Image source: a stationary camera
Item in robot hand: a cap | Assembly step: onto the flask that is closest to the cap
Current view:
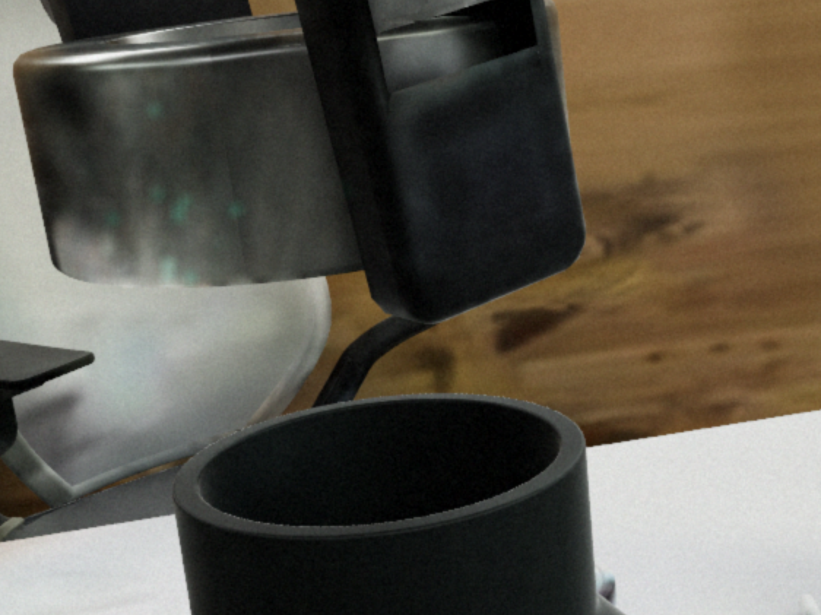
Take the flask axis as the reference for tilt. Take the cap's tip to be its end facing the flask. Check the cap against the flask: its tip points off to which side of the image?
Right
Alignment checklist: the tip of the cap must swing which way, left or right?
left
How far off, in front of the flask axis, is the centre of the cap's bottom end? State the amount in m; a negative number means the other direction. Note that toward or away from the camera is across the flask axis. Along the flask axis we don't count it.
+0.0036
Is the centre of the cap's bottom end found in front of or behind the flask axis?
in front
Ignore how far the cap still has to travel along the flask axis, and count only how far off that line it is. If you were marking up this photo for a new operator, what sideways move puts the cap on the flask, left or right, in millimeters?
Right, 3.7 mm
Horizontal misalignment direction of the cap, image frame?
left
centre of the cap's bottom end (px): (319, 224)
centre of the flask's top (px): (380, 454)
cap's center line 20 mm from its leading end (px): (291, 39)
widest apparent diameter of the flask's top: 418 px
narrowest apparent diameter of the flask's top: 136 px
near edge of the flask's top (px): (392, 532)
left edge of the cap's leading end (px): (55, 258)
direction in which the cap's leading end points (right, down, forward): [0.10, 0.95, 0.29]
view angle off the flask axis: 70.9 degrees
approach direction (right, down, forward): [0.08, 0.95, 0.29]
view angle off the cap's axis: 79.9 degrees
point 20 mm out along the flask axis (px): (361, 290)
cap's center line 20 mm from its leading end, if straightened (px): (296, 38)
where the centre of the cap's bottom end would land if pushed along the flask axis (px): (350, 468)
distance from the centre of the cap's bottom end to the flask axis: 0.0052 m
